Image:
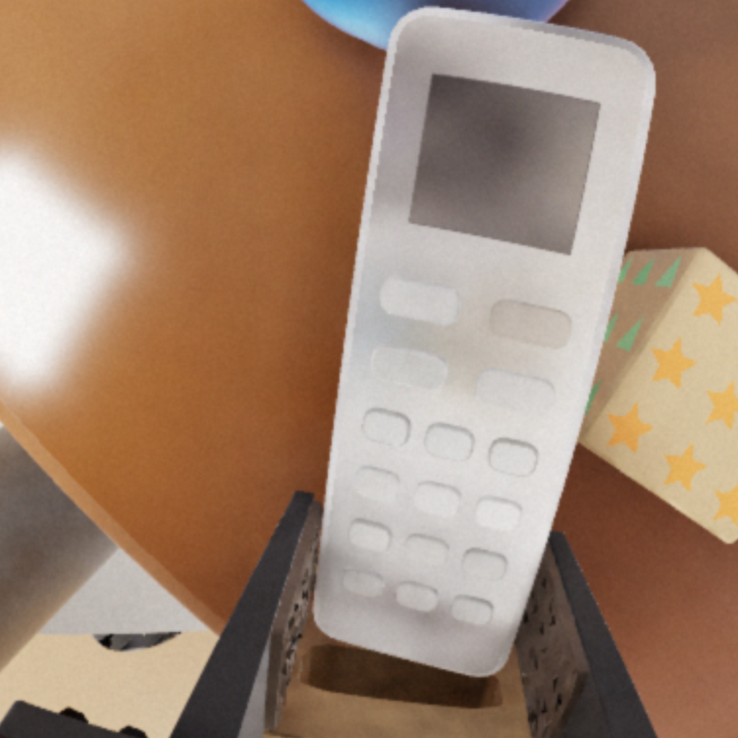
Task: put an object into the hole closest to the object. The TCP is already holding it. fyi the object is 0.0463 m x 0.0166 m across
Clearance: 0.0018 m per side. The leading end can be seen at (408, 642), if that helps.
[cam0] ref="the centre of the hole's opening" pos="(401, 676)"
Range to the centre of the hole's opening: 16.5 cm
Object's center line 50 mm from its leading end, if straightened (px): (442, 446)
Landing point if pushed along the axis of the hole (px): (402, 676)
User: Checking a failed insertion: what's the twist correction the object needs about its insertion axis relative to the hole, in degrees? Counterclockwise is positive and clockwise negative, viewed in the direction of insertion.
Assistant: 11°
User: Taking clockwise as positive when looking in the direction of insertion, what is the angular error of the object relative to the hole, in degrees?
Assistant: 11°
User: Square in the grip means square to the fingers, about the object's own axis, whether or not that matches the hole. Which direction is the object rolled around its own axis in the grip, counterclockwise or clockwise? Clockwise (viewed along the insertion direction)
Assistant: Clockwise
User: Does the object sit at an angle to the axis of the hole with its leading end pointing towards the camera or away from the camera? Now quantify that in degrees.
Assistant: Away, 12 degrees
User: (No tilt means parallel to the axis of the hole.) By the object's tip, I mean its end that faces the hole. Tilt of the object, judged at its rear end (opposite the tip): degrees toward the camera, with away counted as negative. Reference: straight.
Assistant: 12°
